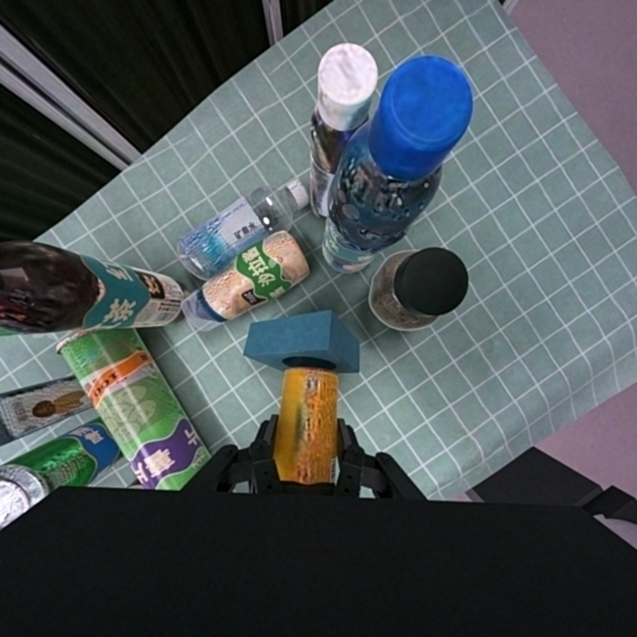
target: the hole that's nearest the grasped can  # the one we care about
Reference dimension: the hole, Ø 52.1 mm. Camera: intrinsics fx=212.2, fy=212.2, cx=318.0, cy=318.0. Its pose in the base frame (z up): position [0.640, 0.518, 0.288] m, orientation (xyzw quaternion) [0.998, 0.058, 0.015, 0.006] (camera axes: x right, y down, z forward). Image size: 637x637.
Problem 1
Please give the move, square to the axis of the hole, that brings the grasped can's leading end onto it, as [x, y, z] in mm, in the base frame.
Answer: [-3.1, -0.2, -0.5]

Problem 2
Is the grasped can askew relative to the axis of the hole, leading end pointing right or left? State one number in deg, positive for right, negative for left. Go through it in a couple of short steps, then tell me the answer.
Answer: Leading end at [311, 373]
50 mm back along its center line: [306, 433]
If it were straight, that would be at [305, 433]
The difference has a component of 1.3 px right
At about 1.2 px/mm, that's 1.3 / 1.2 = 1.1 mm
Its tail end leans asin(1.1 / 50) = 1° that way, so its leading end points left
So: -1

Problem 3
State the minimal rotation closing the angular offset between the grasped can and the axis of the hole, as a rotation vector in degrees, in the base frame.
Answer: [-1, -1, -1]

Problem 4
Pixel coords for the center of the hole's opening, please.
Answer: [309, 364]

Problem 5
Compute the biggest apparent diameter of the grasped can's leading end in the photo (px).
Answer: 54 px

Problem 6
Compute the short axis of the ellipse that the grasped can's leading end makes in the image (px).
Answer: 11 px

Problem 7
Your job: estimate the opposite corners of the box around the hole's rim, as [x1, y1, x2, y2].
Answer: [282, 356, 336, 371]

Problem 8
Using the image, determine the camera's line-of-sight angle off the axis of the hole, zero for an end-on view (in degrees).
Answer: 76°

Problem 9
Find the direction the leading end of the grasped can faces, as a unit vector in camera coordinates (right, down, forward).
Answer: [0.07, -0.90, 0.43]

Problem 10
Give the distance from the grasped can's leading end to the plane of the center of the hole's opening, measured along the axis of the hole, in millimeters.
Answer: 7.9 mm

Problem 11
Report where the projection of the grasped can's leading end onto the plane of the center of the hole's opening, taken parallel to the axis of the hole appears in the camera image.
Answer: [312, 364]
